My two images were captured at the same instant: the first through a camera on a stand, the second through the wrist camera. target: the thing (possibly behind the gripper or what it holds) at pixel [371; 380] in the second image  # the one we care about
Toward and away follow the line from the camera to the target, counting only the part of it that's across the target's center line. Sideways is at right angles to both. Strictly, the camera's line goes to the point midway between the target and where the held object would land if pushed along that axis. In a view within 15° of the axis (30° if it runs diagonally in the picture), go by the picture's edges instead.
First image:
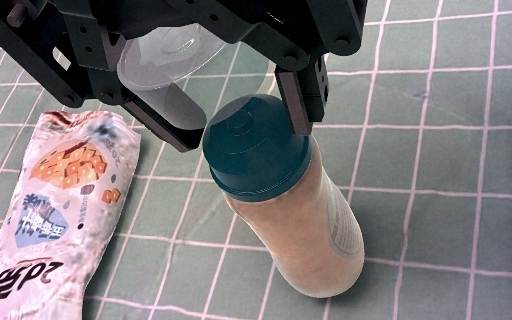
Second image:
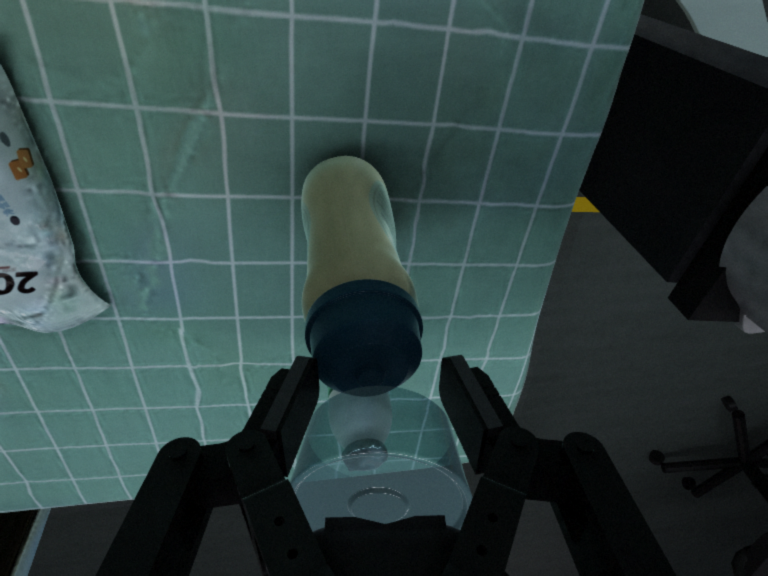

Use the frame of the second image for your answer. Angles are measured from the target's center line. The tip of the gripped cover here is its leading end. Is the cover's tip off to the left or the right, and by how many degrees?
The right, 8°
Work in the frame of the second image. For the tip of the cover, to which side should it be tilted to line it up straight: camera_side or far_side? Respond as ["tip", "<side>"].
["tip", "camera_side"]
